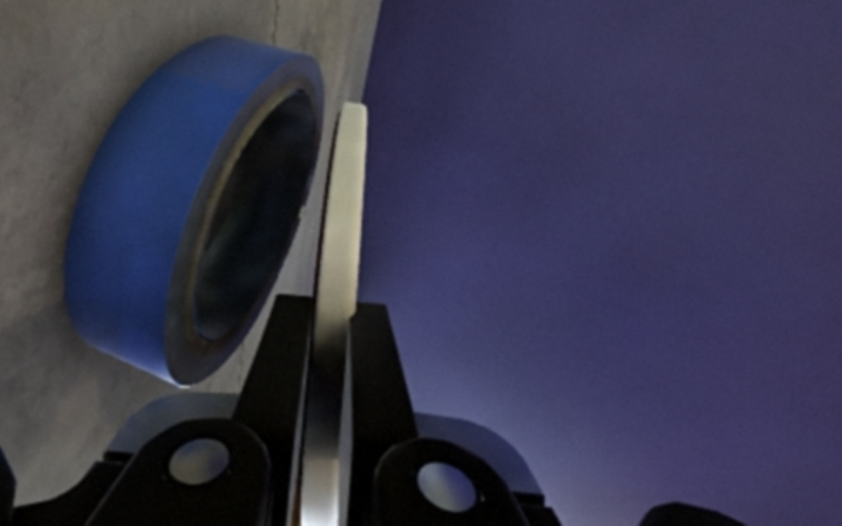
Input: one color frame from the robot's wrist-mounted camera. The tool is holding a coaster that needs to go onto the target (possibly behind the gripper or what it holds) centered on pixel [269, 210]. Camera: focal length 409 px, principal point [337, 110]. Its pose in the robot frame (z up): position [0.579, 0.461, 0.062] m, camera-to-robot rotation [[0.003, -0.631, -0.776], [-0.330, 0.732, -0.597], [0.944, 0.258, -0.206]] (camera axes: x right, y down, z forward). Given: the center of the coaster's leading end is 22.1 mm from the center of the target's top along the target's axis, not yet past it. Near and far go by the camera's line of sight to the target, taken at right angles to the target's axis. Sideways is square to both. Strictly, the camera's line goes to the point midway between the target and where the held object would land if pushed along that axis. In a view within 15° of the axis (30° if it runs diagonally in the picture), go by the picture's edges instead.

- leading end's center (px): [326, 279]
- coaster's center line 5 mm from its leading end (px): [343, 281]
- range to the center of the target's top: 12.8 cm
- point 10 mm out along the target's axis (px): [300, 220]
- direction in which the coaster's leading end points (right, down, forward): [-1.00, -0.08, 0.06]
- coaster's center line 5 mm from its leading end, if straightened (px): [342, 285]
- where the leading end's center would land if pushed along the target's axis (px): [257, 254]
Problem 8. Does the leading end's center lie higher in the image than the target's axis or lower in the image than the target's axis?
lower
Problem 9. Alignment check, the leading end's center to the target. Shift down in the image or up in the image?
up
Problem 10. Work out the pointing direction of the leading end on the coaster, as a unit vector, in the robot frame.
[0.00, 0.24, -0.97]
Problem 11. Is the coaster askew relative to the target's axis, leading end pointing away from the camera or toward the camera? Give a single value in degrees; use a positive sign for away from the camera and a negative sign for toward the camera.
-5
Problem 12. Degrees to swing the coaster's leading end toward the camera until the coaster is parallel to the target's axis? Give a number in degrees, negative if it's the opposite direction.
-5
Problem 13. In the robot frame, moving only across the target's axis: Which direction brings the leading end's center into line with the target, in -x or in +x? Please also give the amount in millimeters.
+x, 8.7 mm
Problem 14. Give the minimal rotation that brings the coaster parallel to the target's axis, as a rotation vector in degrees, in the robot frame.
[-14, 0, 0]
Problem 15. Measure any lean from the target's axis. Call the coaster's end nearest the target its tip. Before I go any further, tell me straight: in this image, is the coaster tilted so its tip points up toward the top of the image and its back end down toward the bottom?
No
